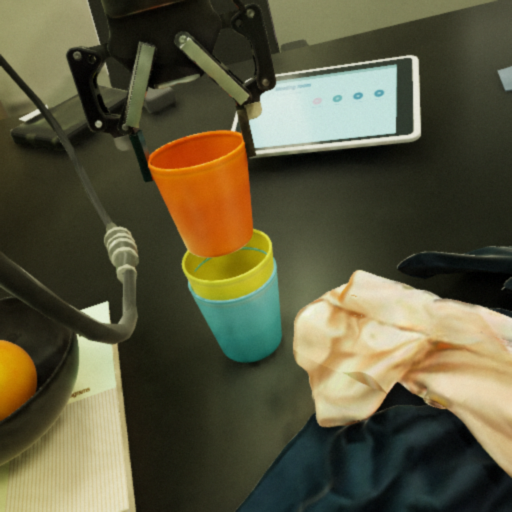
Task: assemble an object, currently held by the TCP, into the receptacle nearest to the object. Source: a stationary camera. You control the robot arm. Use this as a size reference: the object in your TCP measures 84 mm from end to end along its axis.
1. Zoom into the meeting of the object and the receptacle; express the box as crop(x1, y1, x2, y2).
crop(110, 90, 350, 330)
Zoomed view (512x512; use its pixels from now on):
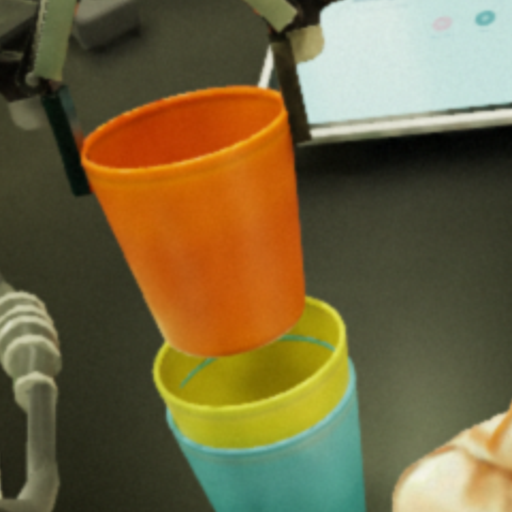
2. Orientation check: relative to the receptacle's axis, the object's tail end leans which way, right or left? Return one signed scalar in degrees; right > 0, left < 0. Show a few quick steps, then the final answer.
Bottom at [236, 326]
50 mm back along its center line: [205, 210]
If it were straight, that would be at [203, 215]
The difference has a component of 3.3 px right
At about 2.7 px/mm, that's 3.3 / 2.7 = 1.2 mm
Its tail end leans asin(1.2 / 50) = 1° that way, so its bottom points left
So: +1
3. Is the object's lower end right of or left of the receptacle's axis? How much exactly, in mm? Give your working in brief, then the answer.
Bottom at [236, 326], receptacle at [248, 348]
Gap along the axis ≈ 9.4 mm
Pushed straight in, it lands at [242, 345]
Its miss has a component of 4.7 px left
Scale that way ≈ 2.54 px/mm
Offset = 4.7 / 2.54 = 1.9 mm
So: left, 1.9 mm
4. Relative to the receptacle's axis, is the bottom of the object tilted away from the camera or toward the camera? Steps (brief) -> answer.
Bottom at [236, 326]
50 mm back along its center line: [205, 210]
If it were straight, that would be at [203, 215]
The difference has a component of 4.9 px away from the camera
At about 1.21 px/mm, that's 4.9 / 1.21 = 4.0 mm
Its tail end leans asin(4.0 / 50) = 5° that way, so its bottom points toward the camera
So: toward
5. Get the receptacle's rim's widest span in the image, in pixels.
186 px
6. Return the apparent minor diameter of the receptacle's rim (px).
101 px
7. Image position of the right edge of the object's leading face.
[300, 308]
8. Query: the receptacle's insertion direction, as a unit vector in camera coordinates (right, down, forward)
[0.21, 0.80, 0.56]
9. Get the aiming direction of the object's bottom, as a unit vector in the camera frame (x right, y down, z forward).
[0.20, 0.85, 0.48]
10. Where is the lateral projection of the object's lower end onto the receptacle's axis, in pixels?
[242, 328]
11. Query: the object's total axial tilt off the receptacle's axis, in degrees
5 degrees
